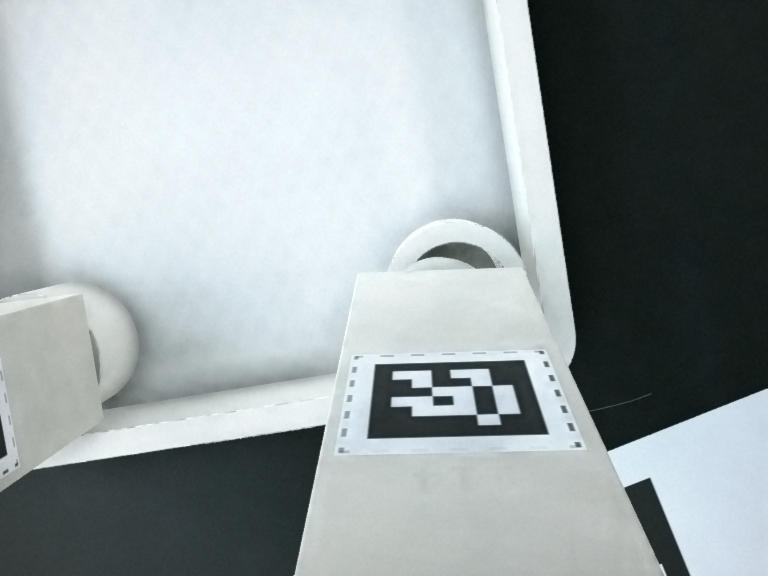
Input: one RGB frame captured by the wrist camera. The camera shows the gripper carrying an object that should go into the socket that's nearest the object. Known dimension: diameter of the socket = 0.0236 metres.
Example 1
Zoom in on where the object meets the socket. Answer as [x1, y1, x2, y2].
[280, 200, 590, 510]
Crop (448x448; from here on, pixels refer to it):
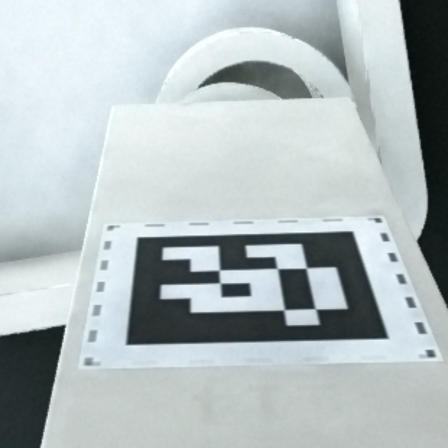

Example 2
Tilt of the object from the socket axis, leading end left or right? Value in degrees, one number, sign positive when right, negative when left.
-1

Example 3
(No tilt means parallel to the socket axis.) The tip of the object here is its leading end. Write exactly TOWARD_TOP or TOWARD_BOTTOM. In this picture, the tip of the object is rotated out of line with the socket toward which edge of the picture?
TOWARD_TOP

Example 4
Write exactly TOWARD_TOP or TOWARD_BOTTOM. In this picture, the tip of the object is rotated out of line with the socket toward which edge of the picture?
TOWARD_TOP

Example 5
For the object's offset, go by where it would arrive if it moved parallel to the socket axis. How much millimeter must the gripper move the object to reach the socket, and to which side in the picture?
4.4 mm to the right
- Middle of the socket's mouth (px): (254, 139)
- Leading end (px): (226, 144)
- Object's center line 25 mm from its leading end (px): (233, 208)
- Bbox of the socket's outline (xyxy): [177, 61, 333, 217]
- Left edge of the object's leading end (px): (160, 144)
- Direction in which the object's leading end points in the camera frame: [0.03, -0.32, 0.95]

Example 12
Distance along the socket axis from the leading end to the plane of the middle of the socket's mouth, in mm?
Can't tell exactly when looking along the axis: probably 0 to 16 mm. A look from the side would help.
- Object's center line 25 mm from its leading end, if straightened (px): (231, 168)
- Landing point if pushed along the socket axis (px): (226, 140)
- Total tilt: 12 deg
